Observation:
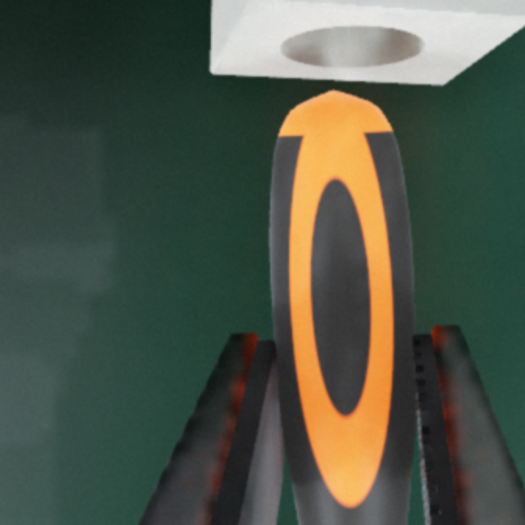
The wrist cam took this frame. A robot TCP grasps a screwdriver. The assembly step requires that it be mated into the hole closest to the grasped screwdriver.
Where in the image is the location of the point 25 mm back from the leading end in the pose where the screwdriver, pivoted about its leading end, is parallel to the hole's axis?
(337, 251)
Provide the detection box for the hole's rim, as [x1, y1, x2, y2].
[279, 25, 424, 67]
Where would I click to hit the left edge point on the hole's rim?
(279, 49)
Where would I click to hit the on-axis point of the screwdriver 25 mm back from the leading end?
(340, 250)
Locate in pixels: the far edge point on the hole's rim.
(352, 67)
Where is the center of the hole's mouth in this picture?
(352, 48)
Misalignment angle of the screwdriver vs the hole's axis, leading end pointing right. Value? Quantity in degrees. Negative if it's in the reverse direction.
-1
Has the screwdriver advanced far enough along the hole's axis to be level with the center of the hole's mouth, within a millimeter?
No
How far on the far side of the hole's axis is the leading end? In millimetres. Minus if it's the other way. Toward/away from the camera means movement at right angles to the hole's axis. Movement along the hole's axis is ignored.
2.8
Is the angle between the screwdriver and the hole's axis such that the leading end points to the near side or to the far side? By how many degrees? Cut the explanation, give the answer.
12° to the near side
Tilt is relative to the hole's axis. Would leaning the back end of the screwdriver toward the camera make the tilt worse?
No
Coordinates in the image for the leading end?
(333, 90)
